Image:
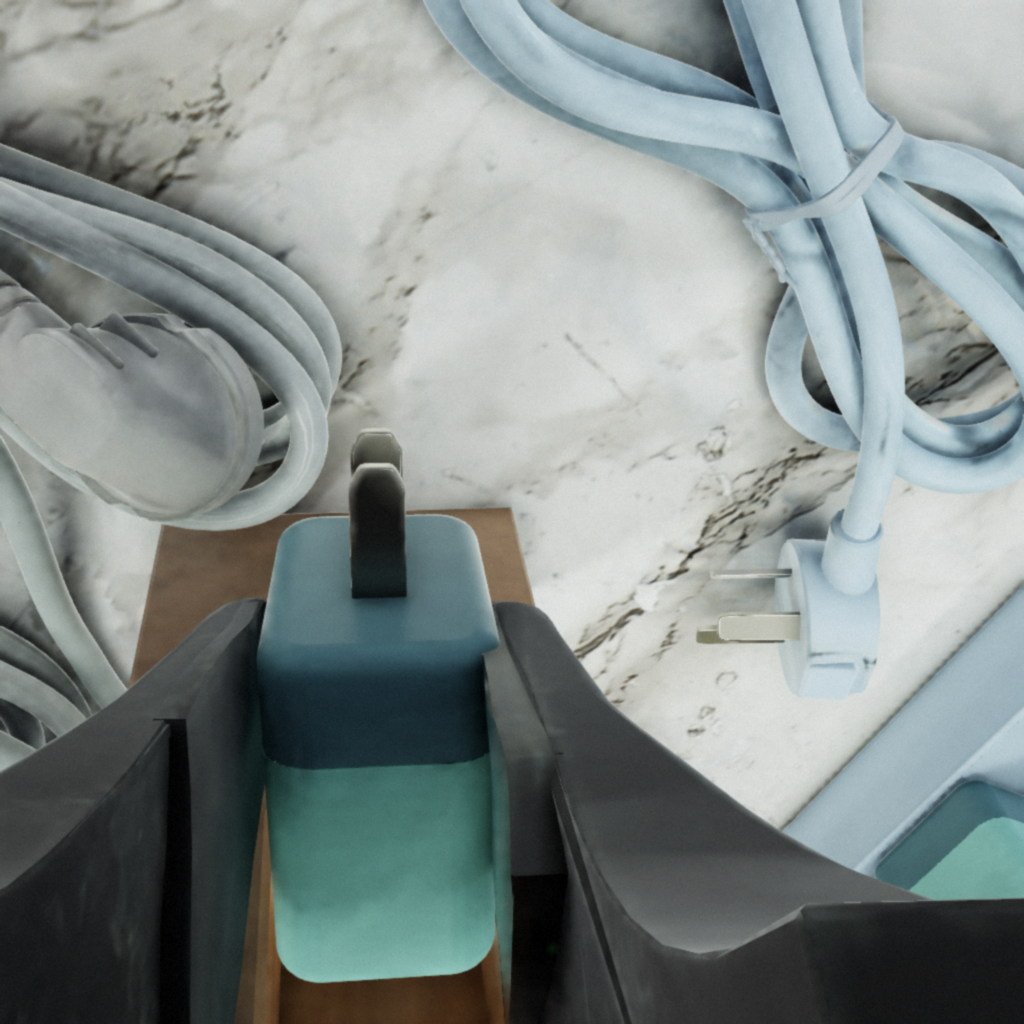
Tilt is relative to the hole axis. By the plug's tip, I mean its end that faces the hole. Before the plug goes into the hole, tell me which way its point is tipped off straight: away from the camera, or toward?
Toward
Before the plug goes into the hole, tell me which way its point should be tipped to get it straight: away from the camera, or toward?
Away
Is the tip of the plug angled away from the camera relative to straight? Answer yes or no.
no
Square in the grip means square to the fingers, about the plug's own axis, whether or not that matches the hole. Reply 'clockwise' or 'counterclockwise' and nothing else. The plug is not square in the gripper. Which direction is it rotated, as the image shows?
counterclockwise
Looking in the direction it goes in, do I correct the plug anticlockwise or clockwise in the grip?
clockwise
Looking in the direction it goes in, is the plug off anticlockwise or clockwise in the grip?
anticlockwise
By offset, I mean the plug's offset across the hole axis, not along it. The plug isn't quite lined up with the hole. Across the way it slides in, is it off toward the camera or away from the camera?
toward
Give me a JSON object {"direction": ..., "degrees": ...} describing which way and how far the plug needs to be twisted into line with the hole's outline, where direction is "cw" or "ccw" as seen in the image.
{"direction": "ccw", "degrees": 2}
